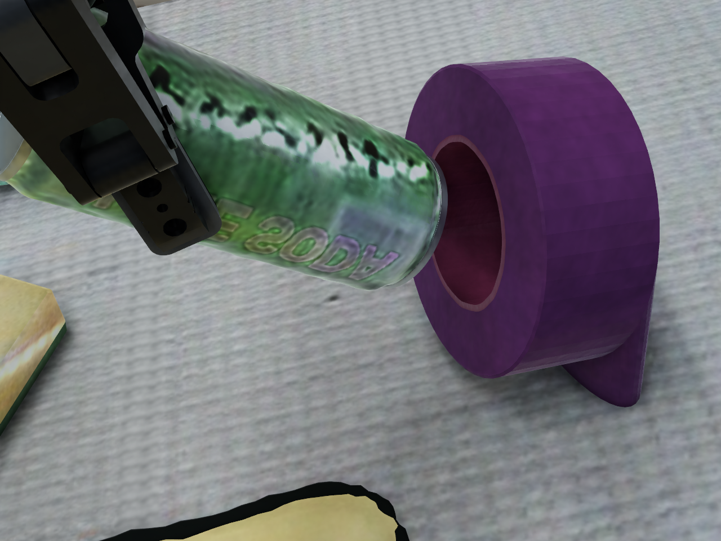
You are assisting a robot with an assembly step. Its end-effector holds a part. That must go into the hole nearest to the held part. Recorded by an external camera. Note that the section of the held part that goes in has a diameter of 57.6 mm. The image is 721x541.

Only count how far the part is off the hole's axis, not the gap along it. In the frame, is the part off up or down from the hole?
up
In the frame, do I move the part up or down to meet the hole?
down
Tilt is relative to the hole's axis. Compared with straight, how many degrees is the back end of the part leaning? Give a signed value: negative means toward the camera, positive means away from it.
-19°
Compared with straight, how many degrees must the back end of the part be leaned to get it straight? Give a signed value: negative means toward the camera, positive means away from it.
+19°
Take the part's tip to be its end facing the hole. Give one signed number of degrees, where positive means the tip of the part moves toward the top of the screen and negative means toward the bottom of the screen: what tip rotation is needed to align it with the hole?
21
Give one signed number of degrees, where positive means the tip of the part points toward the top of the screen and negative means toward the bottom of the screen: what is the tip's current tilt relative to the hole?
-21
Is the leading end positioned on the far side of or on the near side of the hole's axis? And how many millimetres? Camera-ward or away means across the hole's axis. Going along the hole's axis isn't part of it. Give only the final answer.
near side, 2 mm
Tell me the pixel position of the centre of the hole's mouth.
(461, 223)
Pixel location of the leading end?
(398, 219)
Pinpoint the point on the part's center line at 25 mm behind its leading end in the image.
(345, 201)
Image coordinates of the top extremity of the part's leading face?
(408, 152)
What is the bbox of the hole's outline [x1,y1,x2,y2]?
[427, 142, 501, 304]
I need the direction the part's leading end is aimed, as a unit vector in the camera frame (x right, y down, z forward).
[0.78, 0.23, 0.59]
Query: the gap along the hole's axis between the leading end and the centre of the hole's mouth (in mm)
26 mm
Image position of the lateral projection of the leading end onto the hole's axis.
(398, 232)
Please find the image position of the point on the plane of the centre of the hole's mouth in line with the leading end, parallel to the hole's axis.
(462, 211)
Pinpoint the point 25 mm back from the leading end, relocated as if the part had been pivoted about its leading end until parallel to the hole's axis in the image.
(334, 228)
